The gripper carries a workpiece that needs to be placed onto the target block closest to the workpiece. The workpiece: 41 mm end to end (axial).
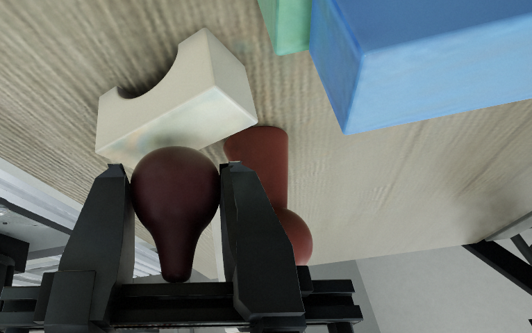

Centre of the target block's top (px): (173, 139)
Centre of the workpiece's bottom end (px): (175, 167)
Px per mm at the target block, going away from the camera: 1.3
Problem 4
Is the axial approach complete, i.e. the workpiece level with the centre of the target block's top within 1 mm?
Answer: No
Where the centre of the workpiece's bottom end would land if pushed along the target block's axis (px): (173, 143)
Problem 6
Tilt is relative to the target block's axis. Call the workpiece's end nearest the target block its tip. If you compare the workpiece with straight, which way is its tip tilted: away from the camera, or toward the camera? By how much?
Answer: Away from the camera, 7 degrees
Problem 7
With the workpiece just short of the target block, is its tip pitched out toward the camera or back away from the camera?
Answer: Back away from the camera
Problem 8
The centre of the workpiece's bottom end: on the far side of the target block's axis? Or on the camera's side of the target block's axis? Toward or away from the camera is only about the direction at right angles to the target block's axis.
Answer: Far side
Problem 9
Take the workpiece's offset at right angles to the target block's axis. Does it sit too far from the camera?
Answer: Yes.
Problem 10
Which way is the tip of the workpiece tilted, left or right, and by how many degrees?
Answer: Right, 3 degrees
